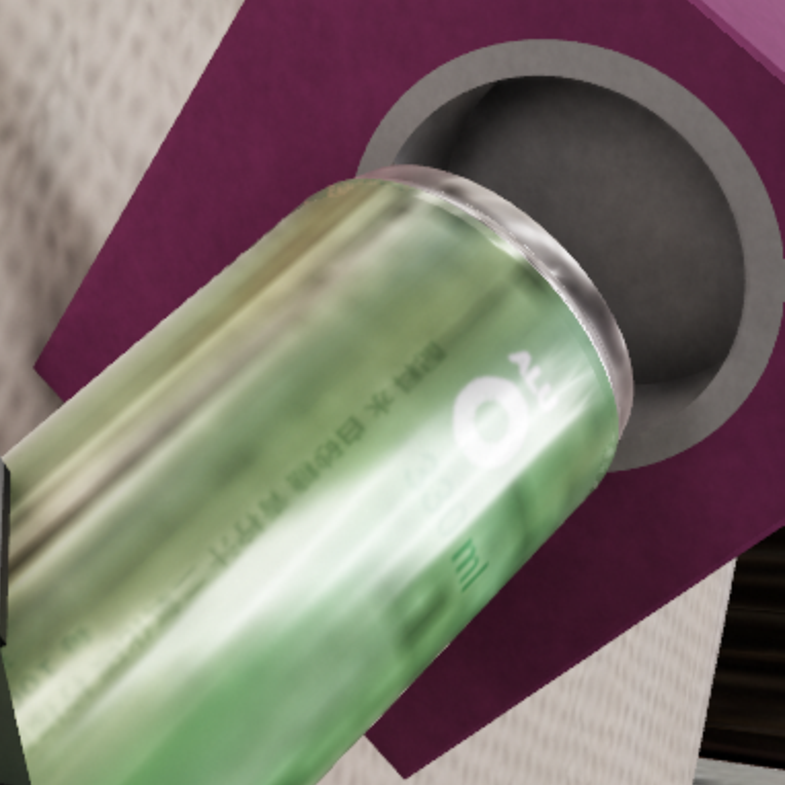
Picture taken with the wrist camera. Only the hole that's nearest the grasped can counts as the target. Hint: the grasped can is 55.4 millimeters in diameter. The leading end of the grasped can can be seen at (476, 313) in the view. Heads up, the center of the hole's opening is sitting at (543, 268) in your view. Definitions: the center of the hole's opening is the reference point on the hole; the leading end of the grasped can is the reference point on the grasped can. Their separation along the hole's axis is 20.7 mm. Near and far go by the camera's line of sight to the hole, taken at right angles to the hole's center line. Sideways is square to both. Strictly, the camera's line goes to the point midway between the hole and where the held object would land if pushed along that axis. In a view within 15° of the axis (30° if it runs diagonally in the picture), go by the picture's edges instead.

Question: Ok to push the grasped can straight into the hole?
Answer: Not yet. Tilt the grasped can's back end 6° toward the top of the picture and 23° nearer to the camera, pivoting on its leading end. Then slide it straight in.

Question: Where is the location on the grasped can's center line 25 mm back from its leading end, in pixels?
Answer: (359, 425)

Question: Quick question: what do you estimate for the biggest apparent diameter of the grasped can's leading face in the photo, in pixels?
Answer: 368 px

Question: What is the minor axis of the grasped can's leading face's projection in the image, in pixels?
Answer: 200 px

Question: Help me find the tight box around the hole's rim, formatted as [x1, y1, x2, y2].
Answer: [375, 75, 745, 442]

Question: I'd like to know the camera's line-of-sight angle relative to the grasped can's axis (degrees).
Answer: 58°

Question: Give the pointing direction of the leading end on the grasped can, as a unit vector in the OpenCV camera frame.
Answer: [0.72, -0.62, 0.32]

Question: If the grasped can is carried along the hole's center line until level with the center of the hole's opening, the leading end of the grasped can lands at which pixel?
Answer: (540, 266)

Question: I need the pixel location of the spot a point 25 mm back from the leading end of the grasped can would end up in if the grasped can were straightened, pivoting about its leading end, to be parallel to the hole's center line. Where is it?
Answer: (385, 381)
